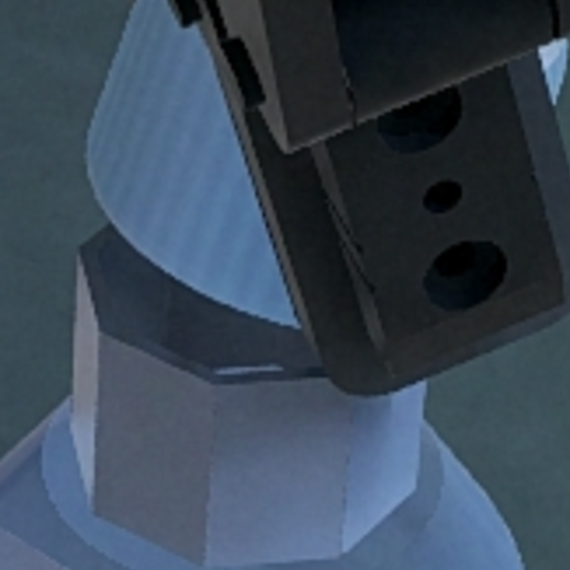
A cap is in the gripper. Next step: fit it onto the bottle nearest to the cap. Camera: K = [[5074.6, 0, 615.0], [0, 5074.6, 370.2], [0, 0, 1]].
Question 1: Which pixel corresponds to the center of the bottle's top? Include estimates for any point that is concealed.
(255, 277)

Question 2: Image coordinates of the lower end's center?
(291, 210)

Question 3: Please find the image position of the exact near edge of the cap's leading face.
(287, 329)

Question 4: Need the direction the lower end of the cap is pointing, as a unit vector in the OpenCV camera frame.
[-0.31, 0.80, 0.52]

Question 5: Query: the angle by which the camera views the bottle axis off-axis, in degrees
53°

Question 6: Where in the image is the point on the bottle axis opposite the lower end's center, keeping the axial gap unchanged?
(259, 211)

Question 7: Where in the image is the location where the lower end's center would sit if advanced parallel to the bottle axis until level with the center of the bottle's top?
(287, 277)

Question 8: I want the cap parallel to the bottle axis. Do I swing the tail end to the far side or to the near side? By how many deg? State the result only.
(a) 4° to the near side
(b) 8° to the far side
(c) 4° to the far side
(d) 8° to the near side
a

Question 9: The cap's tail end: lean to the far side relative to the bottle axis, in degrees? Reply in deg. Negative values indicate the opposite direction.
4

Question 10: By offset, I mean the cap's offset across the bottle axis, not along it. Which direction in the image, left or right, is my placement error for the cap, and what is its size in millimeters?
Right, 2.5 mm

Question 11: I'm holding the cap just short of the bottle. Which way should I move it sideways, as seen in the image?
Left.

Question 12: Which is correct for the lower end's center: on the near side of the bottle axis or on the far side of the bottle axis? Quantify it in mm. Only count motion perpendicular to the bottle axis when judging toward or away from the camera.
far side, 0.4 mm
